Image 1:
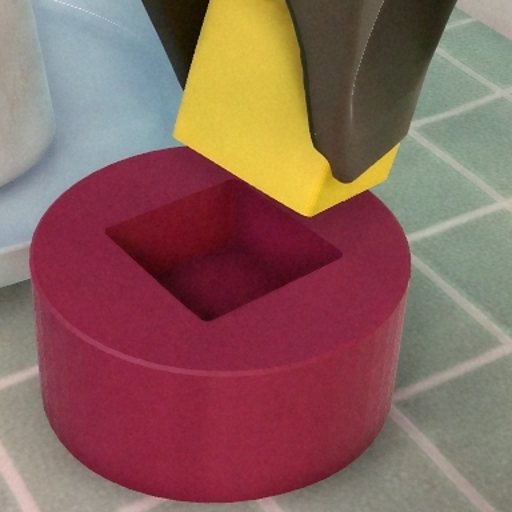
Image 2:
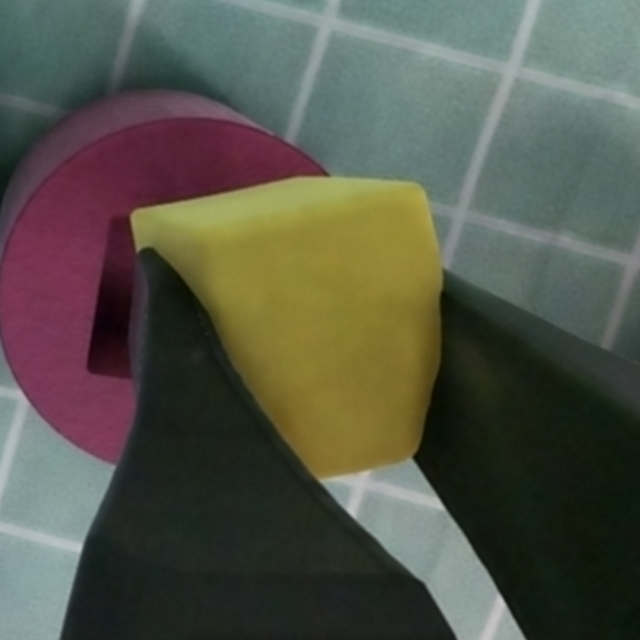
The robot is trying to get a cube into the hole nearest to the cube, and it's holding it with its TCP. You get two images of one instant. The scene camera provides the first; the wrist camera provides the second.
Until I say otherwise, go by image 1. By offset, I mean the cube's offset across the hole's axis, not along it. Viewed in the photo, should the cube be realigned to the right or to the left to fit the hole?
Left
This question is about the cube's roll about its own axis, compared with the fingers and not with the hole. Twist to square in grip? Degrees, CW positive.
+9°
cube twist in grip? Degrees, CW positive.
-9°
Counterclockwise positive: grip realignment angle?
-9°
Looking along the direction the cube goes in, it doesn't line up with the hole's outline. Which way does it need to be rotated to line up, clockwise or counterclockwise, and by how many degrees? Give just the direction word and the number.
clockwise 16
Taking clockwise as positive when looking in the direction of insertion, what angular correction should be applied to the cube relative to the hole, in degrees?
16°
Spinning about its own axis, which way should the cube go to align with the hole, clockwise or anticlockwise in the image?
It should go clockwise.
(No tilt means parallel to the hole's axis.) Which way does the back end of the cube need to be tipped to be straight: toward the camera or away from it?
The back end needs to be tipped toward the camera.
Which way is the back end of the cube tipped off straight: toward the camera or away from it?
The back end is tipped away from the camera.
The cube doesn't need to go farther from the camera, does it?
No, it doesn't.
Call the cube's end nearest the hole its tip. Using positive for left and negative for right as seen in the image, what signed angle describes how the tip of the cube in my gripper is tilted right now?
15°
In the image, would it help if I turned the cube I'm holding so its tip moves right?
Yes
